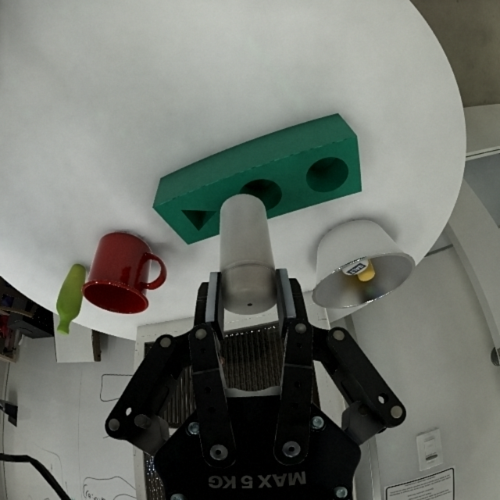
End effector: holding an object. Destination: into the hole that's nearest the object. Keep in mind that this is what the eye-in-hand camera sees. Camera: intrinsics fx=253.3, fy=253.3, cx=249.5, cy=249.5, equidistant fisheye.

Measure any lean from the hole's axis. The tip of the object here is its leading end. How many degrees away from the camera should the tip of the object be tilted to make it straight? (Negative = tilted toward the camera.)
-4°
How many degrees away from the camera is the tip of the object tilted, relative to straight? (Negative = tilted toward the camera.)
4°
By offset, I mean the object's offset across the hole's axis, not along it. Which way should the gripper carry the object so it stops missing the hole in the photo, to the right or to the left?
It should carry it to the right.
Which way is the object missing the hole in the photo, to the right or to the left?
It's missing it to the left.
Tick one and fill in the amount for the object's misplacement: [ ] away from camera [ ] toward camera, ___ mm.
Toward camera, 5 mm
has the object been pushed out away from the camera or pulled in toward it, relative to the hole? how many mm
pulled in toward the camera, 5 mm
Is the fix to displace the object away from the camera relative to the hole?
Yes
